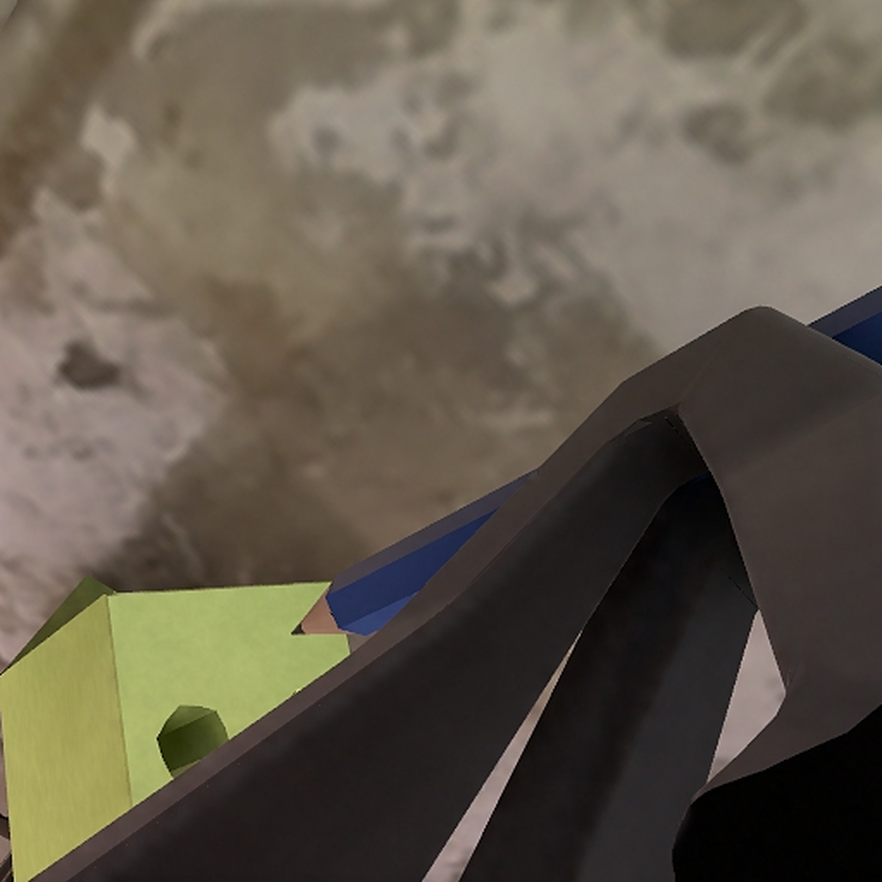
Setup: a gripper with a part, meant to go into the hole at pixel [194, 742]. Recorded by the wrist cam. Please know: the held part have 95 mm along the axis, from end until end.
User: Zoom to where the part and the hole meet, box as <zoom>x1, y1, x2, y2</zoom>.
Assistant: <zoom>0, 370, 480, 850</zoom>
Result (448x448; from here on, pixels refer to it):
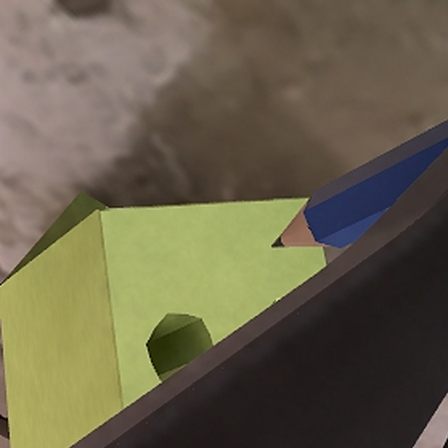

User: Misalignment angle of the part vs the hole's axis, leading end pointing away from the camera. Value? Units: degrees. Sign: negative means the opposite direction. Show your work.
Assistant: If it were straight, the part would be seen about 34° from end-on
It's seen about 40° from end-on
Its rear end leans 40 - 34 = 6° further from the camera, so its leading end points nearer to the camera
Answer: -6

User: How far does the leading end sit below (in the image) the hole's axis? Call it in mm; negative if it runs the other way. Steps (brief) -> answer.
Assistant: Leading end at (272, 246), hole at (181, 348)
Gap along the axis ≈ 32.6 mm
Pushed straight in, it lands at (160, 304)
Its miss has a component of 48.3 px toward the top of the picture
Scale that way ≈ 6.82 px/mm
Offset = 48.3 / 6.82 = 7.1 mm
Answer: -7.1

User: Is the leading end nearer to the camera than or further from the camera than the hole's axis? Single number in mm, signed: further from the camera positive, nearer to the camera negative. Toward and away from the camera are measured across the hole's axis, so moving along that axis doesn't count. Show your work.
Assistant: Leading end at (272, 246), hole at (181, 348)
Gap along the axis ≈ 32.6 mm
Pushed straight in, it lands at (160, 304)
Its miss has a component of 2.6 px nearer to the camera
Scale that way ≈ 6.38 px/mm
Offset = 2.6 / 6.38 = 0.4 mm
Answer: -0.4

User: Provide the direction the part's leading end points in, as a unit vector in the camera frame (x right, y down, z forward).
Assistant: [-0.68, 0.41, 0.60]

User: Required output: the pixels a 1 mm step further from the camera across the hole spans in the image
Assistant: 6.4

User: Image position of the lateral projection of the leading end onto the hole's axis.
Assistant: (298, 298)

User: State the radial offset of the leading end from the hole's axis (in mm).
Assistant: 7.1
